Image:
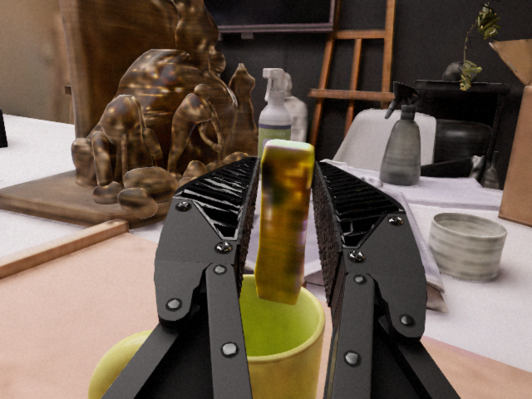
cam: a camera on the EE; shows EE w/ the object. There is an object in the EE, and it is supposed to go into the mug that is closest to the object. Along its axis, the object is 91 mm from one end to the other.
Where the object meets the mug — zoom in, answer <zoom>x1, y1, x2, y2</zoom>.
<zoom>130, 109, 420, 399</zoom>
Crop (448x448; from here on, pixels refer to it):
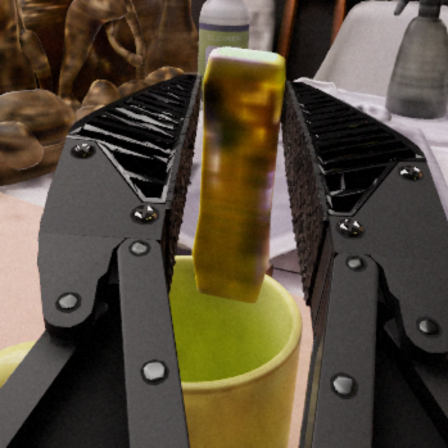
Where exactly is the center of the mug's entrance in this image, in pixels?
(190, 309)
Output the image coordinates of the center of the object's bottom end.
(228, 292)
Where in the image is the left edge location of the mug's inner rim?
(86, 304)
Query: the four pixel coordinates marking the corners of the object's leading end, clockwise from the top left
(201, 278), (260, 289), (256, 306), (195, 294)
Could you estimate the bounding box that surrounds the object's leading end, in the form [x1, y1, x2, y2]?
[195, 278, 260, 306]
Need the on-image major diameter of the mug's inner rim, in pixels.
210 px
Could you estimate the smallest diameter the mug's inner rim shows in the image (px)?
122 px
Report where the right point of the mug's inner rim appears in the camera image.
(293, 313)
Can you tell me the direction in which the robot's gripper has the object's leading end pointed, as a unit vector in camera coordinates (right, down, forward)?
[-0.04, 0.86, 0.51]
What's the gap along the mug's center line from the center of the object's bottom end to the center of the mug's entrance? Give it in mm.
3 mm
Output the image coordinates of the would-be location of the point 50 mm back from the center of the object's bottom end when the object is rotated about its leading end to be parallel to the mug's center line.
(234, 162)
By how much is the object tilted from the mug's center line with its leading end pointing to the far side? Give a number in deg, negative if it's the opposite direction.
12
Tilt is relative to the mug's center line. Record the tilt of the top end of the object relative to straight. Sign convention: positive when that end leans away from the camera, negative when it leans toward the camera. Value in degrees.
-12°
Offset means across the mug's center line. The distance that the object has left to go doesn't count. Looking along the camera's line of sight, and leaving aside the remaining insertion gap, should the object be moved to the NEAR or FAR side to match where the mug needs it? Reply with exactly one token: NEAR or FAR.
NEAR
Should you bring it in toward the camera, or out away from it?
In toward the camera
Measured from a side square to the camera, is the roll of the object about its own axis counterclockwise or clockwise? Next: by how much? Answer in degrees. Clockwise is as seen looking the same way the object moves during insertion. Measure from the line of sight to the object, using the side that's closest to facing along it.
clockwise, 9°
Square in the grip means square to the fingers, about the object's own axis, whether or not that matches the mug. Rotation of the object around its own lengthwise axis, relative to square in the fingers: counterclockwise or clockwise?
clockwise
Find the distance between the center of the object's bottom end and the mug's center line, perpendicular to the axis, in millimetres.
15 mm
